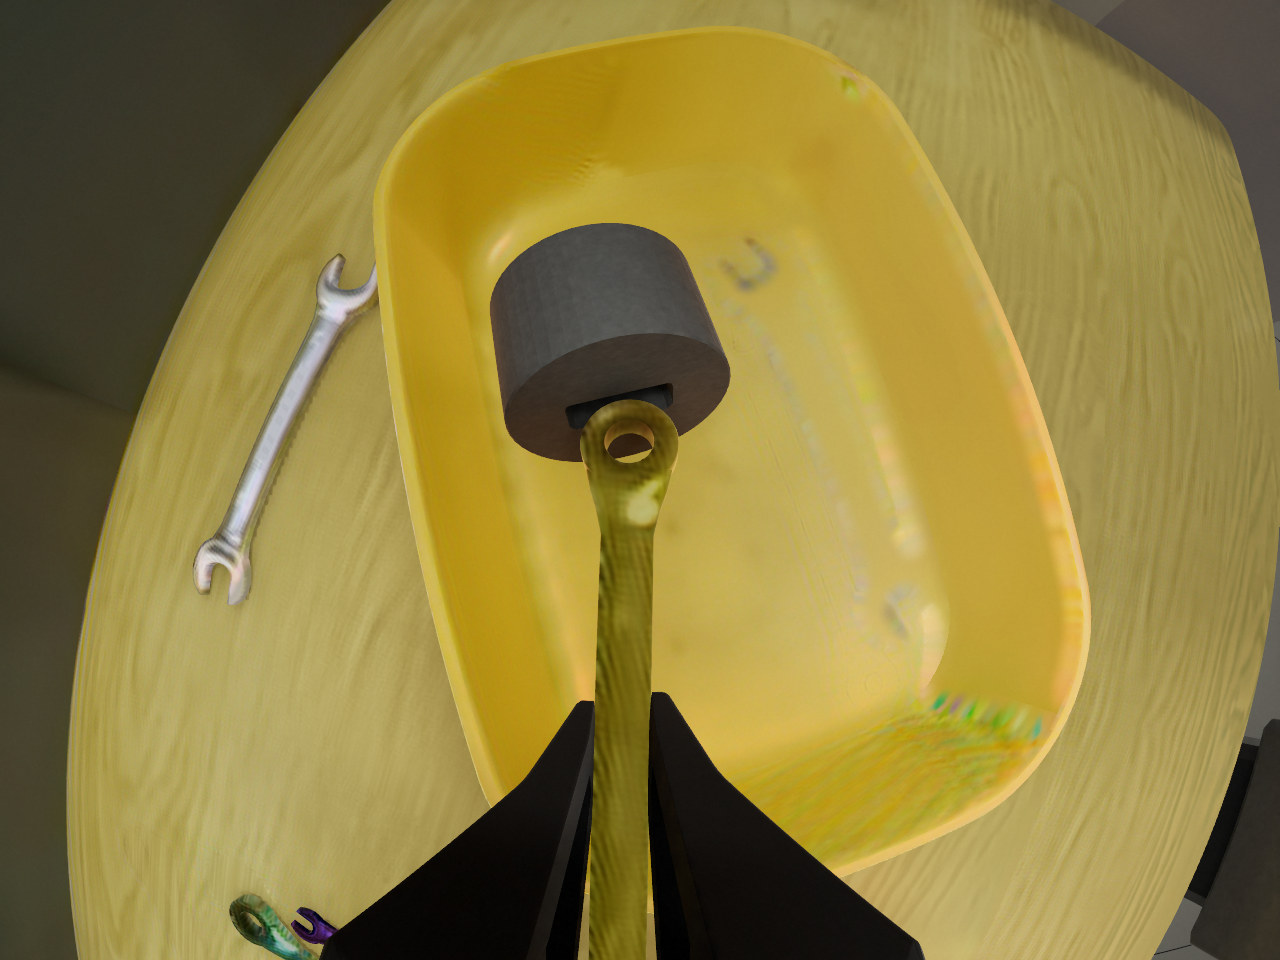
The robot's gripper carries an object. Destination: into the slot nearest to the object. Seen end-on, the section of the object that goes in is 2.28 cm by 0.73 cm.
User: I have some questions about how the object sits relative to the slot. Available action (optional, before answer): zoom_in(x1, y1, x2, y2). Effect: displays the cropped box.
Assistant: zoom_in(420, 320, 860, 760)
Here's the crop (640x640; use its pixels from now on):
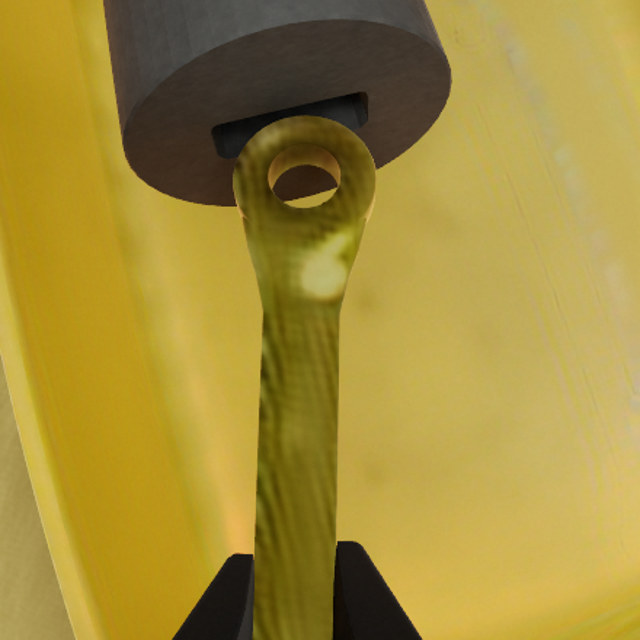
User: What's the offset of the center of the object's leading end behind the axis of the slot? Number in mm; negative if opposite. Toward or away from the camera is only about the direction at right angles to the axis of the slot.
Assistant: -6.4
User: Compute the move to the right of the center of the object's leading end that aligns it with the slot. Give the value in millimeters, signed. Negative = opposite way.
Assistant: -2.6
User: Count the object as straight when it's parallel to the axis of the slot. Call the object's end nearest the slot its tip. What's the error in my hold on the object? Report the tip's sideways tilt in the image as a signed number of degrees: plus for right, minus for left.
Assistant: 14°
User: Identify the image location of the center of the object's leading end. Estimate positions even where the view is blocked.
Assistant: (306, 123)
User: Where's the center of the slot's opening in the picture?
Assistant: (291, 126)
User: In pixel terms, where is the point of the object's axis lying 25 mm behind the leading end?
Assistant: (303, 263)
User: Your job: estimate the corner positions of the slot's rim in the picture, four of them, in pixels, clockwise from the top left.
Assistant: (208, 126), (368, 89), (367, 126), (219, 161)
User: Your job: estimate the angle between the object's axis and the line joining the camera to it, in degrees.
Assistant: 59
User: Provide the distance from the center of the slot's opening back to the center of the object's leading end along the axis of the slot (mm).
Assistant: 4.1
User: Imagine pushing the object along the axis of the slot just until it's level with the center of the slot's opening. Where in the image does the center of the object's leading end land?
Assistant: (300, 103)
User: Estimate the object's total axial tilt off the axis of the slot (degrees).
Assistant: 14
